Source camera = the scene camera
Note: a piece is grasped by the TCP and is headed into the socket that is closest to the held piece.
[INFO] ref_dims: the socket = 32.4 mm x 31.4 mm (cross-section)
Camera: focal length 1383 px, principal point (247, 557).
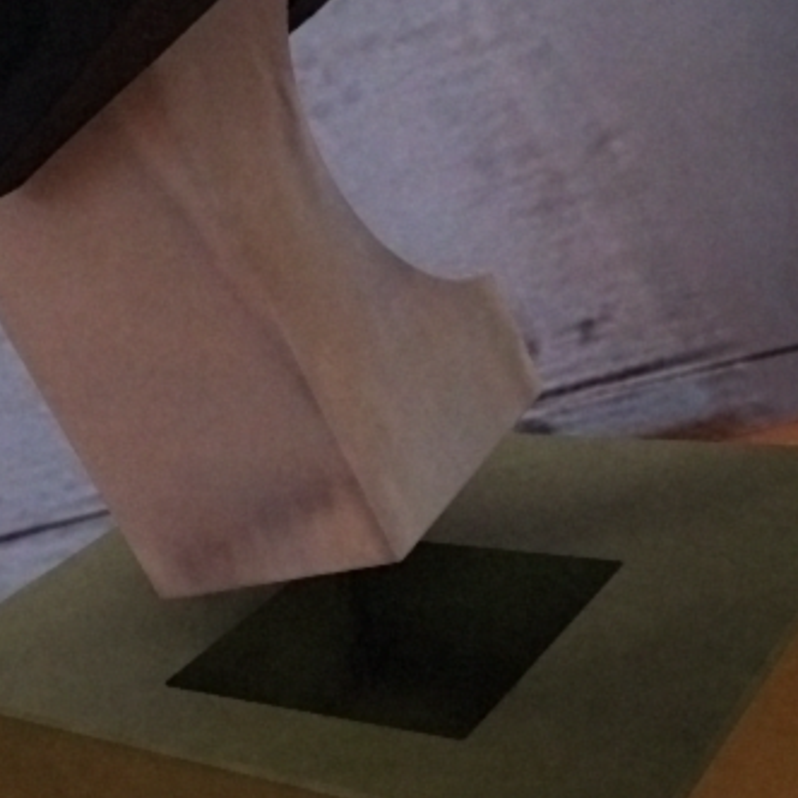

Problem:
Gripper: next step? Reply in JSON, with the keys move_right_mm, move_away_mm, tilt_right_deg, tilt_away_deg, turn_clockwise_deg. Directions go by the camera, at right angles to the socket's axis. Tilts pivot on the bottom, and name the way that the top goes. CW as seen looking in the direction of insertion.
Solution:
{"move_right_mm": 1.7, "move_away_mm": -7.5, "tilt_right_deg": 16, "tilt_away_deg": -2, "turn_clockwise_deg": 0}
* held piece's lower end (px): (353, 498)
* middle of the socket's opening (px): (396, 622)
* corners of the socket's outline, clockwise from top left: (162, 684), (349, 533), (626, 561), (460, 744)
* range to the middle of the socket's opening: 13.0 cm
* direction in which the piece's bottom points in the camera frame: [0.47, 0.82, 0.33]
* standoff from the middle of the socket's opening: 10 mm
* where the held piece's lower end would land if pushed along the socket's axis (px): (371, 591)
